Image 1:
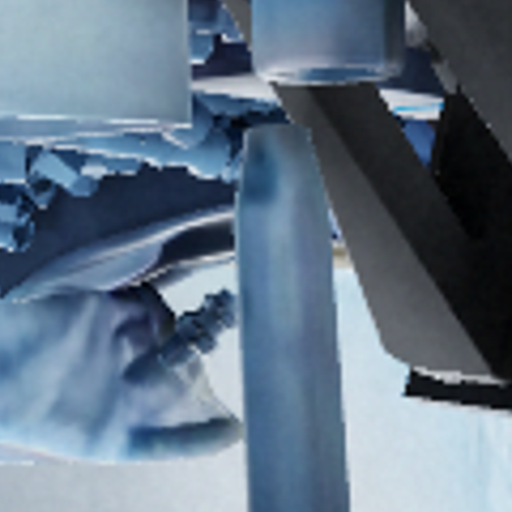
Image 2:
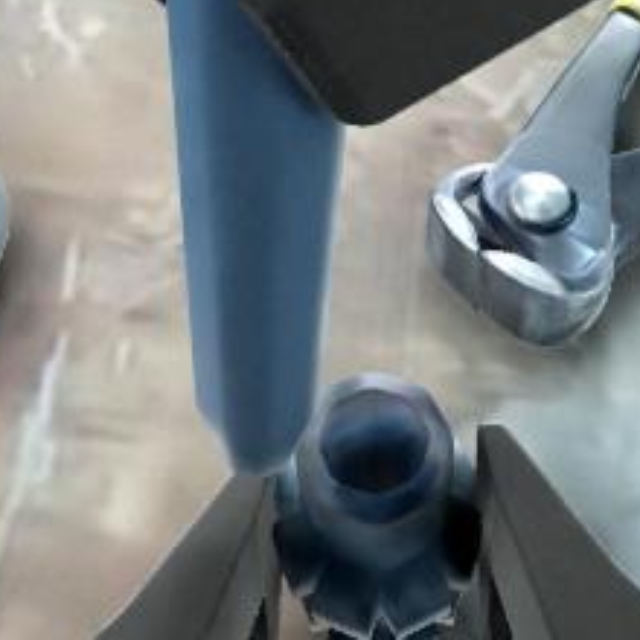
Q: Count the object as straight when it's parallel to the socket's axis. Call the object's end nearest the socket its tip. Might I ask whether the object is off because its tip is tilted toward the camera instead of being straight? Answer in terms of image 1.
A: No
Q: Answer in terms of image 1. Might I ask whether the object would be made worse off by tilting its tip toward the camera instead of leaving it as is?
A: No
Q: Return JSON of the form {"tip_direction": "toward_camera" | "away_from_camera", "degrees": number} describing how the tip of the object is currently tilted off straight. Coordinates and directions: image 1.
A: {"tip_direction": "away_from_camera", "degrees": 6}
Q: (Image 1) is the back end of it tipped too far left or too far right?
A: right
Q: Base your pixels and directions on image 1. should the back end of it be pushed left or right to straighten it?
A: left
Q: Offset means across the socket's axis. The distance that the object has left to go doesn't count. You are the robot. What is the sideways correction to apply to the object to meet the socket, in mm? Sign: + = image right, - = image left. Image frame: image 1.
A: +5.7 mm
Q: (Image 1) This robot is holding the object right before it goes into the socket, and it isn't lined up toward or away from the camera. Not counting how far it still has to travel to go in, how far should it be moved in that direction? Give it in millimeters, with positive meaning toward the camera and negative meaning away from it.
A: +9.0 mm
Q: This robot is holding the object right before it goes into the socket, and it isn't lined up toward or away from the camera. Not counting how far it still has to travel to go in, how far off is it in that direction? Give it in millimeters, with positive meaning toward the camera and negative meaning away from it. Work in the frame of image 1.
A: -9.0 mm
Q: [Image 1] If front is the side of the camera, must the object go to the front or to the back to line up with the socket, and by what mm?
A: To the front, 9.0 mm.
